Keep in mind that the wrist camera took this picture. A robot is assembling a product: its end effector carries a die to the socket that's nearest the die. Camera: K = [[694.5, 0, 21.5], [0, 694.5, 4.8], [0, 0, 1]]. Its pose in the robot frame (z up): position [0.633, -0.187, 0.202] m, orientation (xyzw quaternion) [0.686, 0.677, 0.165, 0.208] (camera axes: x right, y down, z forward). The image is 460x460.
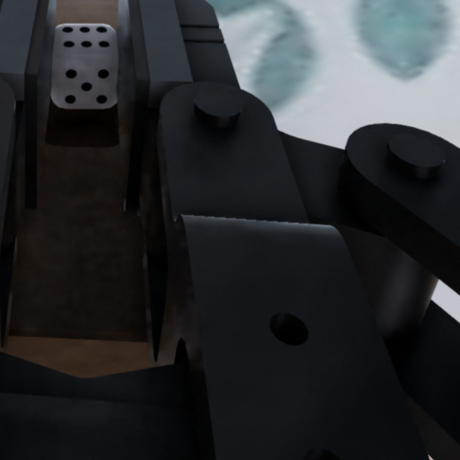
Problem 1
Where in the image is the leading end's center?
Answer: (82, 93)
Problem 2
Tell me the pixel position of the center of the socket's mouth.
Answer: (81, 119)
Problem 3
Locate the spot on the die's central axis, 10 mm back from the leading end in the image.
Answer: (85, 47)
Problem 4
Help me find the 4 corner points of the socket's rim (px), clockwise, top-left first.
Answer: (42, 93), (120, 94), (124, 148), (38, 145)
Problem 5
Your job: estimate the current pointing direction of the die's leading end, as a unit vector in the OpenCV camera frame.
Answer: [0.01, 0.86, 0.51]
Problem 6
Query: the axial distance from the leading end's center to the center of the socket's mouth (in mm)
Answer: 1.9 mm
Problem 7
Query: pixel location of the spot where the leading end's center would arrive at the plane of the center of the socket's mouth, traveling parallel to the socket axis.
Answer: (82, 101)
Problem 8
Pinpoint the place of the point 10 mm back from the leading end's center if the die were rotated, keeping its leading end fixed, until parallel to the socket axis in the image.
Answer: (83, 47)
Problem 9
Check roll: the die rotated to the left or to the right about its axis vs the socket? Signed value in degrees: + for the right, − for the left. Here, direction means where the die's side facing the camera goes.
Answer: 4
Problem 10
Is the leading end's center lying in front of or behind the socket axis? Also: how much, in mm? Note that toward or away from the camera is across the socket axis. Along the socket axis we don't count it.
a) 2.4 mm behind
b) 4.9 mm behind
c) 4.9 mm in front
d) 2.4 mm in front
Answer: b
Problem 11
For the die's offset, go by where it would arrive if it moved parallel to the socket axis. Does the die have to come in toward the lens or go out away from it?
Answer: in
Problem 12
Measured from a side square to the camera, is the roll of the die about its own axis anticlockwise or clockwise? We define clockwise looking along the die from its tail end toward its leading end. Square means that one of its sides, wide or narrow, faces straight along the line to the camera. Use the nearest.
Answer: anticlockwise
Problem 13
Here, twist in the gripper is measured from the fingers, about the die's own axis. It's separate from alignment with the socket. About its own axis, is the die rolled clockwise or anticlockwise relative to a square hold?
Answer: anticlockwise
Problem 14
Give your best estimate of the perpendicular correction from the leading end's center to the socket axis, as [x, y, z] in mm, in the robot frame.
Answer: [0.0, -0.4, 4.9]
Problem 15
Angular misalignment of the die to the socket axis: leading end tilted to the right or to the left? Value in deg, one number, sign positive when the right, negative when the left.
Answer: -1
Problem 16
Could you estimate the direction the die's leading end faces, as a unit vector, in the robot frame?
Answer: [1.00, -0.02, 0.00]
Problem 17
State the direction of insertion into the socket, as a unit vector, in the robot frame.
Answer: [1.00, 0.00, 0.00]
